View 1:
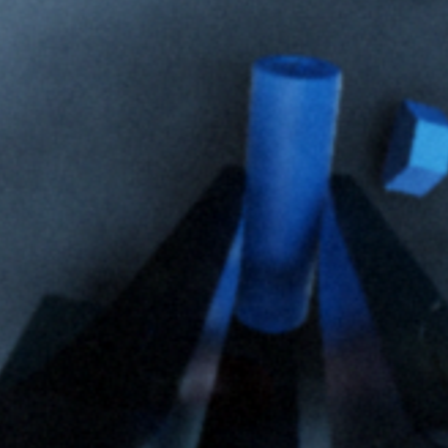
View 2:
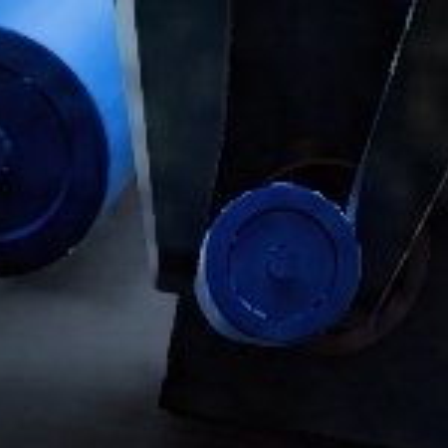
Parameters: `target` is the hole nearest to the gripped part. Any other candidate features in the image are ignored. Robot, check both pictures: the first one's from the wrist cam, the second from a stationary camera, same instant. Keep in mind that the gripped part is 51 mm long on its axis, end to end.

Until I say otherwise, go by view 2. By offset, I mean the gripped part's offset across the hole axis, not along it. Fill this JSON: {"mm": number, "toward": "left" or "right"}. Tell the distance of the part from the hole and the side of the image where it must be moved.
{"mm": 6.0, "toward": "right"}

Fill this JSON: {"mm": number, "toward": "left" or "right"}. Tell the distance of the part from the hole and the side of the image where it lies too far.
{"mm": 6.0, "toward": "left"}

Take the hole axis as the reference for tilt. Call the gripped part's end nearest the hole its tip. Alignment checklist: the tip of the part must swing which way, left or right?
right

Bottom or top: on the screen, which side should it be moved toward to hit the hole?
top
